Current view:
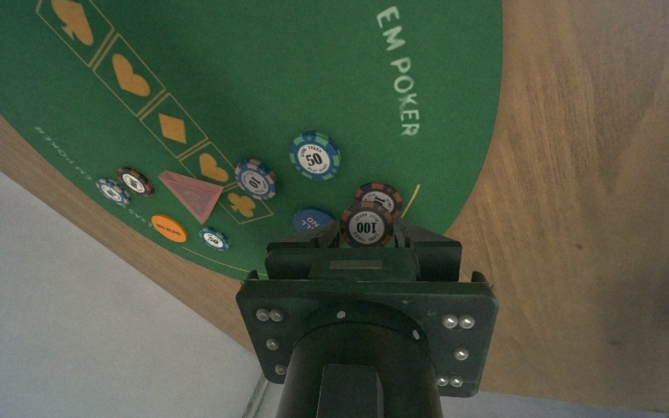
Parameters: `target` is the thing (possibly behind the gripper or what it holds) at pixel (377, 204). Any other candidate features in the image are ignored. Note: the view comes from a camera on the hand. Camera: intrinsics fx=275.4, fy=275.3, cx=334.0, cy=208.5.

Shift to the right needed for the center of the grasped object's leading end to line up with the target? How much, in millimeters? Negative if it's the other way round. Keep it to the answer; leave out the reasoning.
3

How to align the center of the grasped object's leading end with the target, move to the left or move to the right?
right

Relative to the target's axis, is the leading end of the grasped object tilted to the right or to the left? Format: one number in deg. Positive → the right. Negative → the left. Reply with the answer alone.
-5

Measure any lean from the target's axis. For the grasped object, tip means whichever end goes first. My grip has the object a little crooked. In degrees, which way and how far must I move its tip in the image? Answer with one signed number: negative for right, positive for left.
-5°

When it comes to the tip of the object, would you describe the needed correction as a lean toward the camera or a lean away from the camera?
Toward

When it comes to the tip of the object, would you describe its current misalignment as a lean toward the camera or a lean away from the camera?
Away
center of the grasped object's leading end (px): (366, 226)
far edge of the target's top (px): (372, 220)
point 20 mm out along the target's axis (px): (372, 221)
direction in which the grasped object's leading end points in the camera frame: [0.14, -0.30, 0.94]
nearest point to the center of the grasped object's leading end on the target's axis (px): (370, 226)
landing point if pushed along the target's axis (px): (373, 203)
